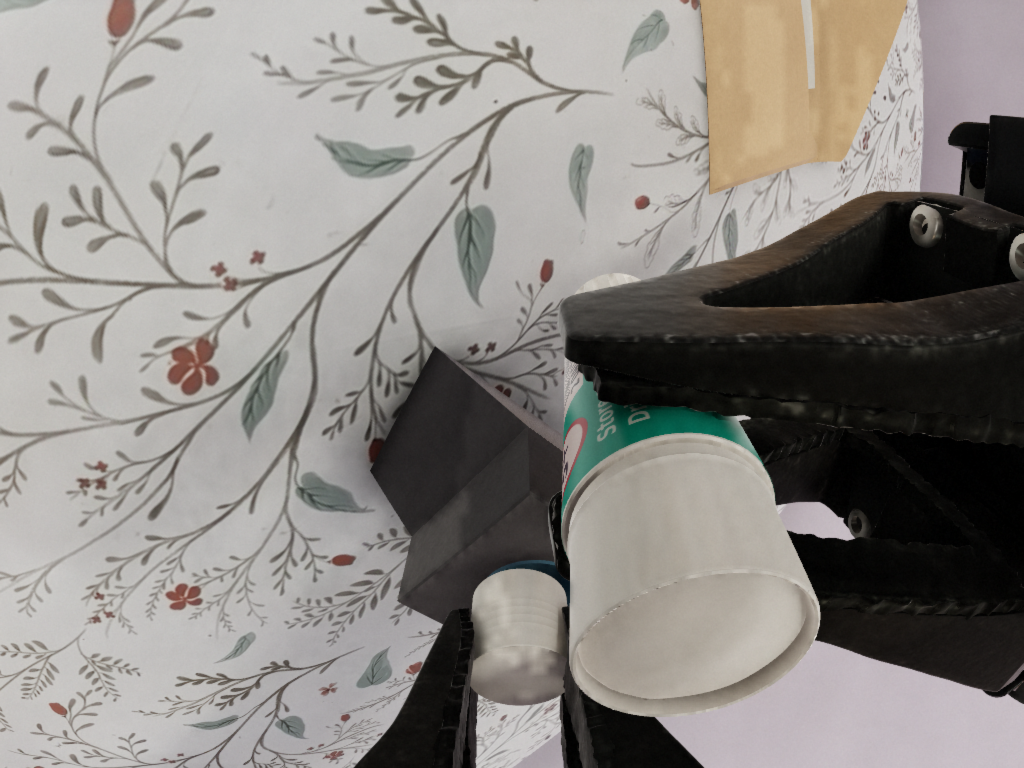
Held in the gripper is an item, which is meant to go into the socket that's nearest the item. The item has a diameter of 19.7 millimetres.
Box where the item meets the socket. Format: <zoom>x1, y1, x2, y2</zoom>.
<zoom>290, 398, 660, 768</zoom>
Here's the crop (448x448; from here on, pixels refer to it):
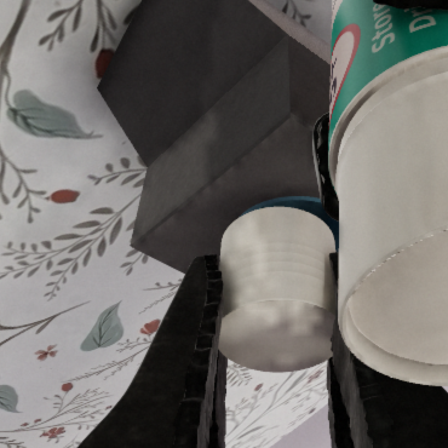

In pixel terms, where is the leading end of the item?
[278, 247]

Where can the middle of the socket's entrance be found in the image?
[295, 237]

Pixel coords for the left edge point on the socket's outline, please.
[236, 238]

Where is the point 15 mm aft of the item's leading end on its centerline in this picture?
[279, 312]

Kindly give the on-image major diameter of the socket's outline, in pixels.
117

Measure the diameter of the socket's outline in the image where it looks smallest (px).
70

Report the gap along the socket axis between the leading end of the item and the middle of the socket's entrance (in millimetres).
11.4

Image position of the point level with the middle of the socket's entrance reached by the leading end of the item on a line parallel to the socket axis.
[278, 199]

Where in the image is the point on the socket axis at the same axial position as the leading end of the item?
[296, 283]

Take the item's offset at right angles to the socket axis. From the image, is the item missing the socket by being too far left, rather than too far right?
Yes

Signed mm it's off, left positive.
3.3 mm

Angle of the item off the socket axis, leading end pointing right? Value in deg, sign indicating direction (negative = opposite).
-1

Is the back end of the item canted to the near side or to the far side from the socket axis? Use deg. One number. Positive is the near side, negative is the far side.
8

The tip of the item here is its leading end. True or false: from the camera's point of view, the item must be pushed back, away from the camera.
True
